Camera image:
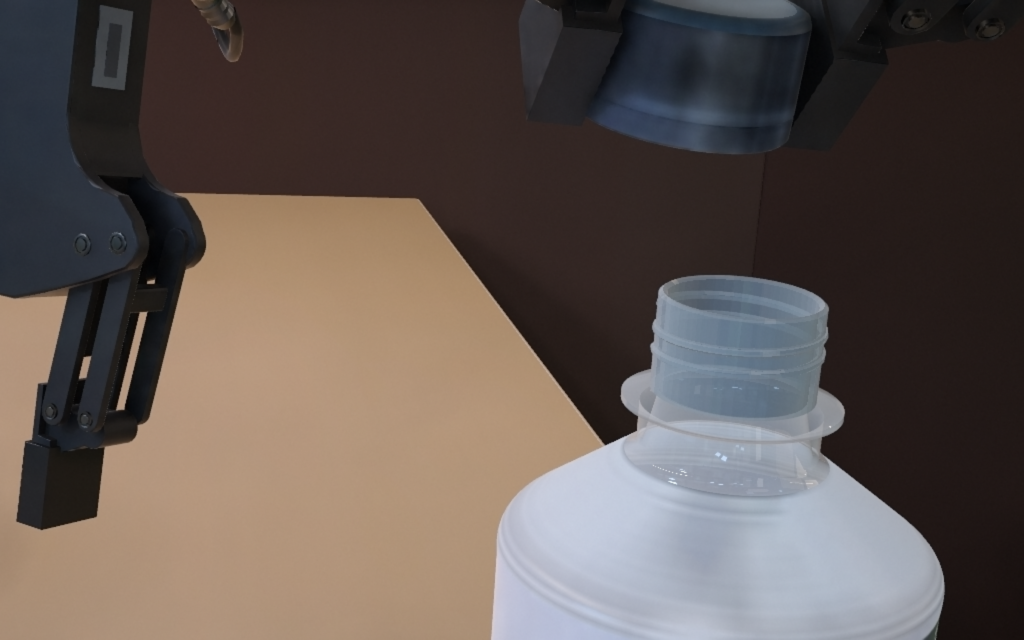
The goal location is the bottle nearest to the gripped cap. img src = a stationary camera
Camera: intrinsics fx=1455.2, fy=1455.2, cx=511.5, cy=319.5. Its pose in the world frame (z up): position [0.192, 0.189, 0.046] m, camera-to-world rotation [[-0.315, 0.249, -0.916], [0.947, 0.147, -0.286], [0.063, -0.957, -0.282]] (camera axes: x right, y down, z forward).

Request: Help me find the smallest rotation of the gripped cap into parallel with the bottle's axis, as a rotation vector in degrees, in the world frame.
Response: [7, -5, 0]

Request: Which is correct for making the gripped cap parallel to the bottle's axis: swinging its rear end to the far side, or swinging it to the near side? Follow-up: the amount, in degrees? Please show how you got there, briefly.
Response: If it were straight, the gripped cap would be seen about 82° from end-on
It's seen about 75° from end-on
Its rear end leans 82 - 75 = 7° to the near side, so its lower end points to the far side
Final answer: Far side, 7°

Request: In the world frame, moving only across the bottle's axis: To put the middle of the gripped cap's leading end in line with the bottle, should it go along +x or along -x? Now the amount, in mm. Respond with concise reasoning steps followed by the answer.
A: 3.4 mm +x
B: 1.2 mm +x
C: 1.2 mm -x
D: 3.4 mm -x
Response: Move right ≈ 11.6 mm, along [-0.17, 0.99, 0.00]
Move to the far side ≈ 1.4 mm, along [-0.99, -0.17, 0.00]
x: 11.6 × -0.17 + 1.4 × -0.99 = -3.4 mm
Final answer: D

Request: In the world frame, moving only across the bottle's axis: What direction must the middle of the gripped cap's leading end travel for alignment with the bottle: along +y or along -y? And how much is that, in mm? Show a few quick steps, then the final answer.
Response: Move right ≈ 11.6 mm, along [-0.17, 0.99, 0.00]
Move to the far side ≈ 1.4 mm, along [-0.99, -0.17, 0.00]
y: 11.6 × 0.99 + 1.4 × -0.17 = 11.2 mm
Final answer: +y, 11.2 mm

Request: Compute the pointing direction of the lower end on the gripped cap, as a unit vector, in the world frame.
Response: [-0.09, -0.12, -0.99]

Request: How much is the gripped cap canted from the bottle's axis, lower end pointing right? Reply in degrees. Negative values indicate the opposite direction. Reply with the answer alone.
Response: -6

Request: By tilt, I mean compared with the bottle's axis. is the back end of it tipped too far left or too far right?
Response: right

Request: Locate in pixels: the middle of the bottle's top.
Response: (743, 296)

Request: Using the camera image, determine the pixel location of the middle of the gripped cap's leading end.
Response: (679, 119)

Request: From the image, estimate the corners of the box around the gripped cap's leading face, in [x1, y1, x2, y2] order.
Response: [571, 87, 787, 155]

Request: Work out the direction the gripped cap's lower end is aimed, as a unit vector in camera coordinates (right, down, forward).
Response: [-0.15, 0.91, 0.40]

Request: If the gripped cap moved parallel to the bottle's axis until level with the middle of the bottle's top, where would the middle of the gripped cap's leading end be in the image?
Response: (663, 290)

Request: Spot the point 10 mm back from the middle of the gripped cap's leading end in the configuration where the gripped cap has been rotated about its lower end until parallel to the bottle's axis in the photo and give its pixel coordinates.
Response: (686, 47)
